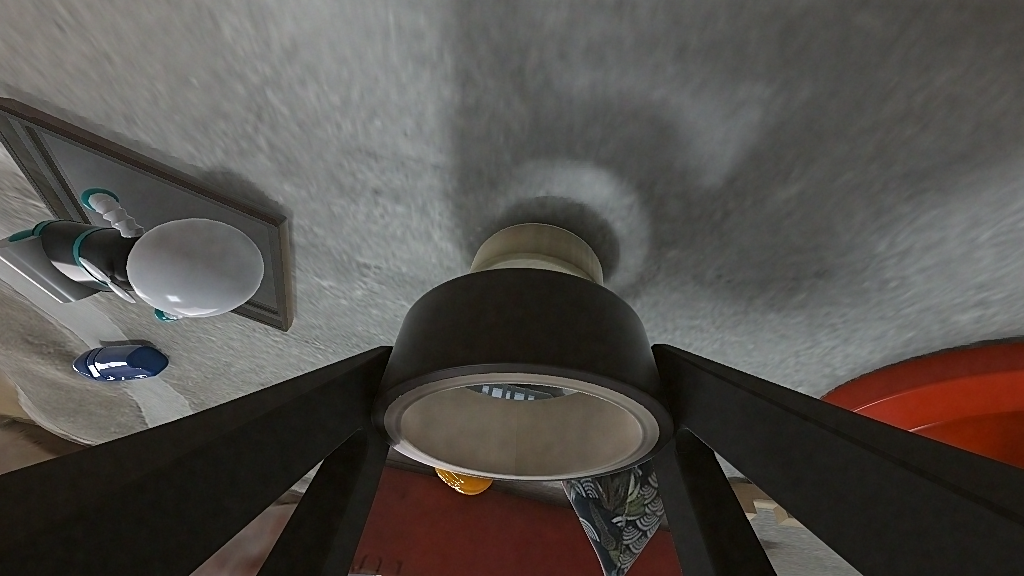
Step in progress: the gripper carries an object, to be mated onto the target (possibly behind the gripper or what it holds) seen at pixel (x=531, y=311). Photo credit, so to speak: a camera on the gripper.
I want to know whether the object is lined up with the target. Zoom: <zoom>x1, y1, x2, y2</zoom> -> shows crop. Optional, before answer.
<zoom>260, 120, 690, 550</zoom>
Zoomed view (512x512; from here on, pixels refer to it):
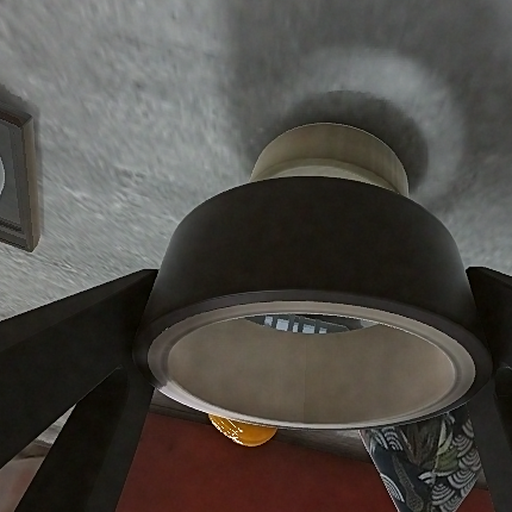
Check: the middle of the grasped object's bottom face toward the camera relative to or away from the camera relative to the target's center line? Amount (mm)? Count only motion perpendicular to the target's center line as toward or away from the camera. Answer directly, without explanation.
Away, 1.8 mm
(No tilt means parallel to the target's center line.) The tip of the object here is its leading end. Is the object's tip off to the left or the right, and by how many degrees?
The left, 6°
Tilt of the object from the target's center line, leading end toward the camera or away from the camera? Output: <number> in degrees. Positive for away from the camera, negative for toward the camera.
-1
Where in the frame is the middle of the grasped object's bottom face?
(311, 280)
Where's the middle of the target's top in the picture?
(322, 228)
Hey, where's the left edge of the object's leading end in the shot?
(170, 270)
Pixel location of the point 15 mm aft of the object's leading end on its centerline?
(308, 368)
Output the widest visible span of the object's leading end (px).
292 px
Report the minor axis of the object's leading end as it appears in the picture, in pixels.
168 px
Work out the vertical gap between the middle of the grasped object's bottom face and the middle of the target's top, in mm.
10.8 mm
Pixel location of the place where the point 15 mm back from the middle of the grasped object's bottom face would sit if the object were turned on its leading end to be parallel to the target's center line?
(298, 366)
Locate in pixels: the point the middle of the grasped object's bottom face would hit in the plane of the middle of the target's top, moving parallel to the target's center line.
(318, 234)
